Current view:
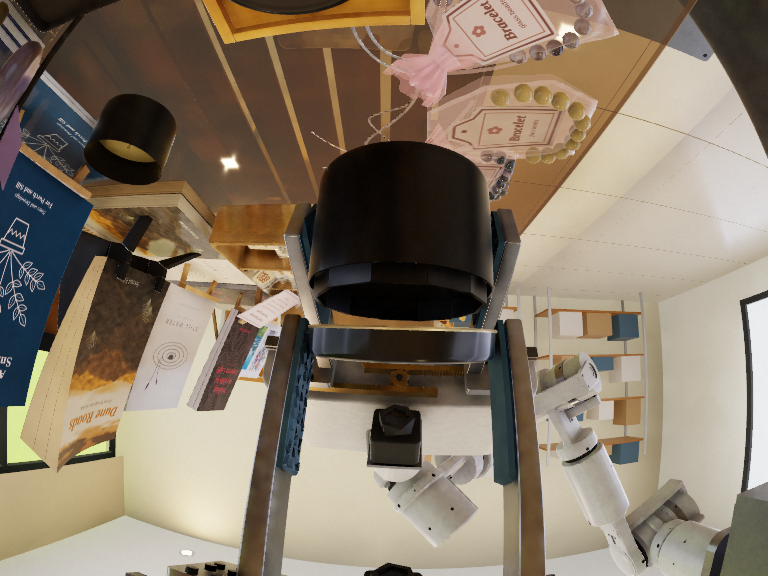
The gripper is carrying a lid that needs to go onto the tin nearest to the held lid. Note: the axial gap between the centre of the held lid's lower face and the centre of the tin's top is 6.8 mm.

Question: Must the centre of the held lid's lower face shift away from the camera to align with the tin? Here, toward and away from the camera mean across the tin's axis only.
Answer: No

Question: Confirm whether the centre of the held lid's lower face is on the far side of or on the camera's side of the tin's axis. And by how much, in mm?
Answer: Far side, 7.5 mm

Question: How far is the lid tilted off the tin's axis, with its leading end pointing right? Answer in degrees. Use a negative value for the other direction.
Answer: -1

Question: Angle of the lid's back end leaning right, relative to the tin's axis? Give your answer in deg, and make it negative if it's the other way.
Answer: 1

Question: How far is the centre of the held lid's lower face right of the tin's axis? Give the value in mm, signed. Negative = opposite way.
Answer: 1.4

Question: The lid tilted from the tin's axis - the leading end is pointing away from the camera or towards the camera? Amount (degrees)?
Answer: Towards, 8 degrees

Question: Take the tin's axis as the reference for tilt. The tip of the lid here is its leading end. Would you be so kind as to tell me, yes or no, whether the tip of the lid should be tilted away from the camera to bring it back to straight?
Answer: Yes
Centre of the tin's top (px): [399, 305]
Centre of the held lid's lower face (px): [402, 329]
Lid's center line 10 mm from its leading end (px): [401, 356]
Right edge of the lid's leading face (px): [494, 330]
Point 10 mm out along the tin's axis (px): [398, 334]
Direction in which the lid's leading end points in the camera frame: [0.03, -0.99, 0.13]
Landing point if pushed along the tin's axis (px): [403, 310]
